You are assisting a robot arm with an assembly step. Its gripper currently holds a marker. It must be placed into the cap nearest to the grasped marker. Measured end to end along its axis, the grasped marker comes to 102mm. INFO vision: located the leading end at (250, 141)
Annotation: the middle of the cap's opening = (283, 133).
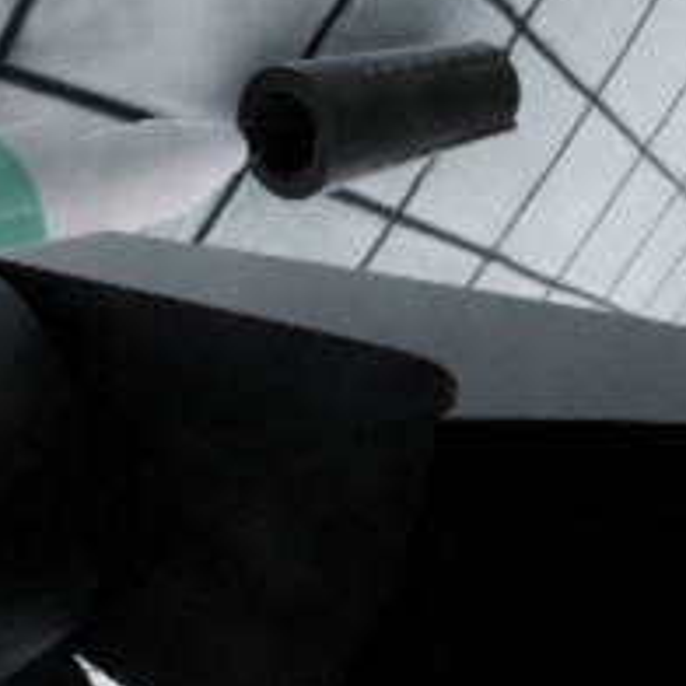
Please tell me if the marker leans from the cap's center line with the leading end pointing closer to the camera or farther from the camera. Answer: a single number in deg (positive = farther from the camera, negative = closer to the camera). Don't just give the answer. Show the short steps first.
If it were straight, the marker would be seen about 46° from end-on
It's seen about 44° from end-on
Its back end leans 46 - 44 = 2° closer to the camera, so its leading end points farther from the camera
Final answer: 2

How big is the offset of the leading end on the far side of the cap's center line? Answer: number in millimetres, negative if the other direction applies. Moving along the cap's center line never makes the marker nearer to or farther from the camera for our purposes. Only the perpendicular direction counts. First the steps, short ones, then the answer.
Leading end at (250, 141), cap at (283, 133)
Gap along the axis ≈ 9.1 mm
Pushed straight in, it lands at (307, 128)
Its miss has a component of 24.9 px closer to the camera
Scale that way ≈ 6.22 px/mm
Offset = 24.9 / 6.22 = 4.0 mm
Final answer: -4.0

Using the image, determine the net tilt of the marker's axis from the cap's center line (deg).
4°
